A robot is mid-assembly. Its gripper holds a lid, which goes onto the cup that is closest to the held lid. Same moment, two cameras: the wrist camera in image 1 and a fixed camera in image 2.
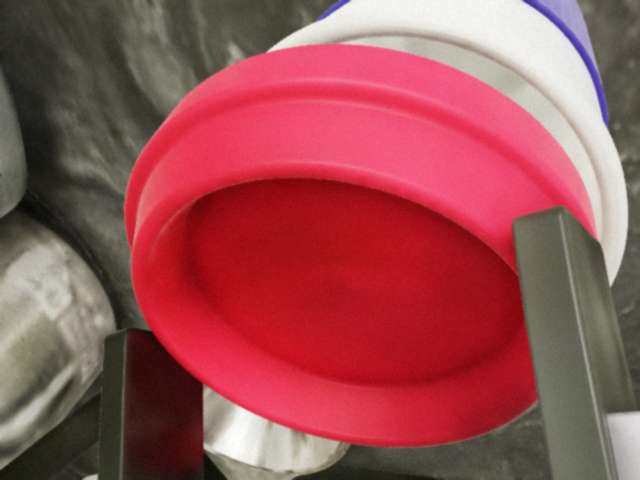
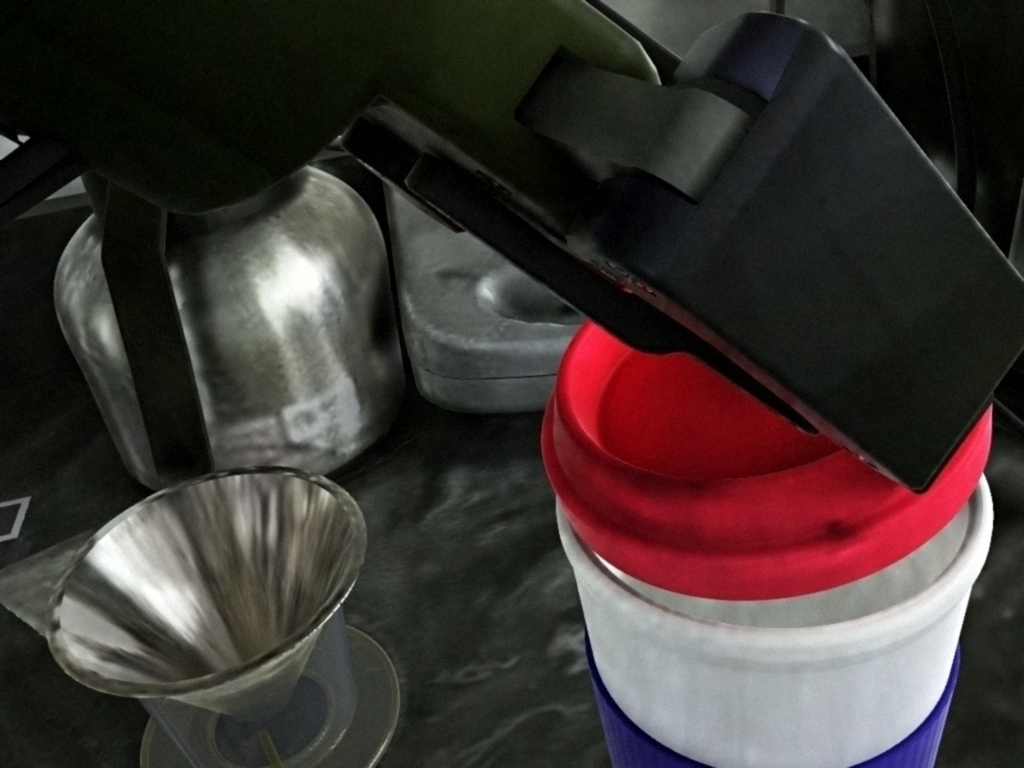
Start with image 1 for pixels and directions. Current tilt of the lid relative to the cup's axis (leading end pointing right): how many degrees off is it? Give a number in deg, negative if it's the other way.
-7
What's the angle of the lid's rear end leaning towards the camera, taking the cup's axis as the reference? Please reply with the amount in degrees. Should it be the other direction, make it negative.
-8
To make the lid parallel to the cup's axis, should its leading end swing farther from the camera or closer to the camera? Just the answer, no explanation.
farther
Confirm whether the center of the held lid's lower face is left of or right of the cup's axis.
left
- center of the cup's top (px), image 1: (396, 229)
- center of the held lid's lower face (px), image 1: (358, 246)
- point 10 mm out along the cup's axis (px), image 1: (385, 256)
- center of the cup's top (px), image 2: (763, 480)
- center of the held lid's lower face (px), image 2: (759, 430)
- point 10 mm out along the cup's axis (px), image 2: (763, 443)
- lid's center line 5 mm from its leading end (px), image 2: (755, 413)
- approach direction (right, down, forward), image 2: [0.14, 0.82, 0.55]
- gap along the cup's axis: 8.7 mm
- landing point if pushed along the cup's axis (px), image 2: (759, 462)
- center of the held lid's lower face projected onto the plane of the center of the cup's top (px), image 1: (368, 223)
